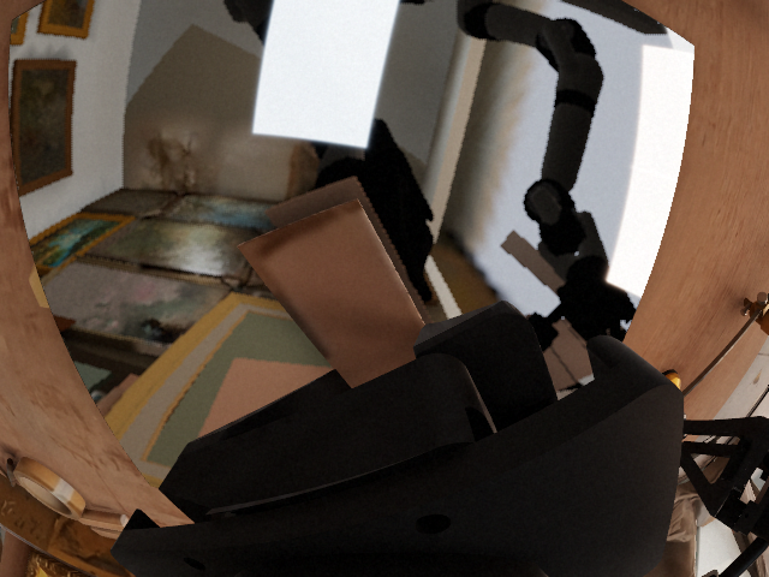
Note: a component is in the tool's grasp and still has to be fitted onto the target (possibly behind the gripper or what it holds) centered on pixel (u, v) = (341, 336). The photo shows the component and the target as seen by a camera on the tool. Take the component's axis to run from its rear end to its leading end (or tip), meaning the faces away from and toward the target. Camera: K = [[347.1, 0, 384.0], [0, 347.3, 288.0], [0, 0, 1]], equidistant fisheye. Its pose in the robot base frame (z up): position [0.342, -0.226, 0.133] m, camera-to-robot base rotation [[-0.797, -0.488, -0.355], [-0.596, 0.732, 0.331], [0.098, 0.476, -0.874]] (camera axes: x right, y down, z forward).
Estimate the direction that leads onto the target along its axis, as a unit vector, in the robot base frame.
[0.00, 0.00, -1.00]
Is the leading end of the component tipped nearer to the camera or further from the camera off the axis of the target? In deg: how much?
Further, 3 deg
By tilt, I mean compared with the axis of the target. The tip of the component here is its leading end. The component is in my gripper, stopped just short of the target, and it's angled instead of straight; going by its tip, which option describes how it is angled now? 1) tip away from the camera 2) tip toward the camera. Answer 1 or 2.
1
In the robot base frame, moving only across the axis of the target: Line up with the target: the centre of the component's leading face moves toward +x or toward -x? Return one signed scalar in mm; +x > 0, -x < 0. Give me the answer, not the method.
+6
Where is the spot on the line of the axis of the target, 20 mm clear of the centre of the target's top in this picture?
(341, 364)
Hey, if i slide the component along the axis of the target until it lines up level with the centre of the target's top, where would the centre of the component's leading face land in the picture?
(372, 316)
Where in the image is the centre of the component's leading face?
(376, 346)
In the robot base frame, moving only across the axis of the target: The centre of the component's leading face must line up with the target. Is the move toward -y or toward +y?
+y
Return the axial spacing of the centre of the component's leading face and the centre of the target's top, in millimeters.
22 mm
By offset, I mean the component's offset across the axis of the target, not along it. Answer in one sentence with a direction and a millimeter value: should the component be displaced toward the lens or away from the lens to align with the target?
It should be displaced 10 mm away from the lens.
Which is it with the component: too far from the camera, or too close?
Too close to the camera, 10 mm.
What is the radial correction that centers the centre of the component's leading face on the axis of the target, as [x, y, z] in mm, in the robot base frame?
[5.7, 16.8, 0.0]
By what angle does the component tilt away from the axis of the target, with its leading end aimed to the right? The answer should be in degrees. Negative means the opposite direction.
0
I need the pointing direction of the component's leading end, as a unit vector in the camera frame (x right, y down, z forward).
[-0.09, -0.43, 0.90]
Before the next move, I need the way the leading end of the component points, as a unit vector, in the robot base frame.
[-0.03, 0.04, -1.00]
